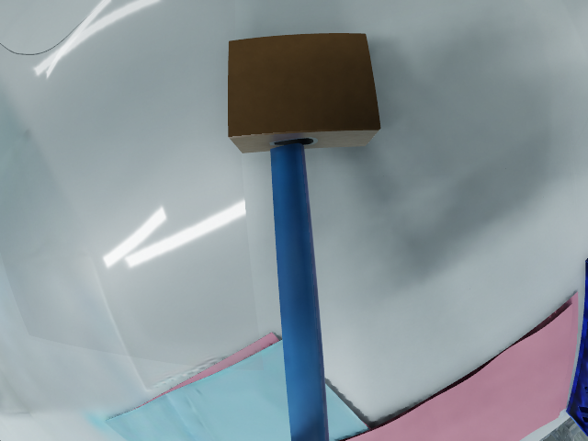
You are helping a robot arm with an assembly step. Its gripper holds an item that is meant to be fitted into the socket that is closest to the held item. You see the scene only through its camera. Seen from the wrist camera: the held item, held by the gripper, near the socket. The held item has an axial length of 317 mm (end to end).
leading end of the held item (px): (287, 148)
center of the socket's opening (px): (293, 142)
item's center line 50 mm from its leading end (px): (297, 280)
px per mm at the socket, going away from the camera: 0.7
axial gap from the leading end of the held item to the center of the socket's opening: 1.9 mm
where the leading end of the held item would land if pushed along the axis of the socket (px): (287, 144)
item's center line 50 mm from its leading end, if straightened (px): (295, 278)
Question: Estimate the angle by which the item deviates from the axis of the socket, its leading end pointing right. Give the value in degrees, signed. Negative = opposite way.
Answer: -1
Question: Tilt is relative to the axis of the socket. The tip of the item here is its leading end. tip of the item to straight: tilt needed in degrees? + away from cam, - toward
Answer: -15°
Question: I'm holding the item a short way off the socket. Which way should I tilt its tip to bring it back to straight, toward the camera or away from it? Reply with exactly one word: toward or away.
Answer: toward
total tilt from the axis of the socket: 15°
